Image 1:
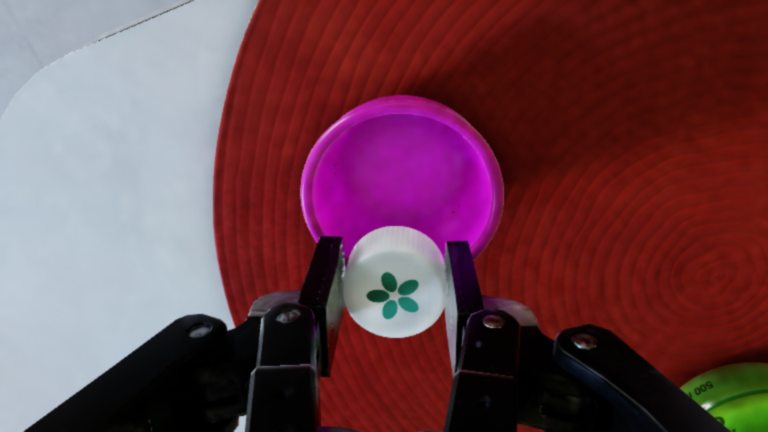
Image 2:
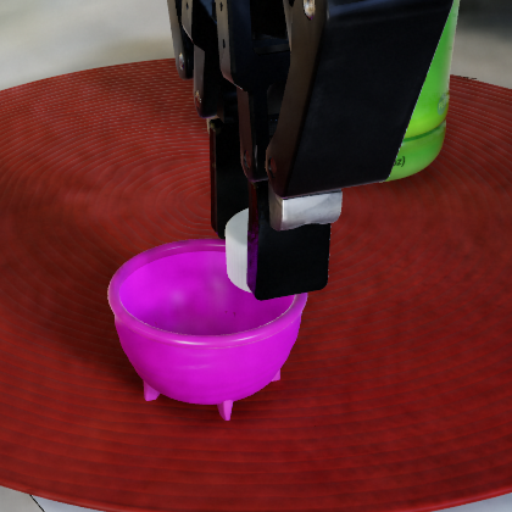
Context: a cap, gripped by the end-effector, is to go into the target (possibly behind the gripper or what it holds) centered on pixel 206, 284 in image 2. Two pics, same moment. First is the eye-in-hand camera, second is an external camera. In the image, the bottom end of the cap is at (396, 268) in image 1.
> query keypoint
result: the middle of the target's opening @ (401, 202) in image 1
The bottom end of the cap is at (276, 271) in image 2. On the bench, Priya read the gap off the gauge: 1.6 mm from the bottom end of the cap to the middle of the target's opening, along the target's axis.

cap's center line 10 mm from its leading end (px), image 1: (395, 285)
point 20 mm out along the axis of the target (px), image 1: (399, 235)
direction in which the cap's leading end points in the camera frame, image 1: [0.04, -0.40, 0.92]
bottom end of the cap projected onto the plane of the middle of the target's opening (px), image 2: (276, 275)
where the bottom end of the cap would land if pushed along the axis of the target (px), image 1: (396, 266)

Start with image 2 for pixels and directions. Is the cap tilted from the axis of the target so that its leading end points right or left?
right

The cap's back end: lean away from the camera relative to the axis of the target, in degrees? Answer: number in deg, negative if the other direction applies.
-1

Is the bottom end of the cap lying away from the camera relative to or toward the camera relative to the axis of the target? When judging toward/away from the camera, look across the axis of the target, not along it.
away

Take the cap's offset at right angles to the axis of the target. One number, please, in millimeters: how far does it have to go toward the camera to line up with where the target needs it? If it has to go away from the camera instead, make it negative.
+6 mm
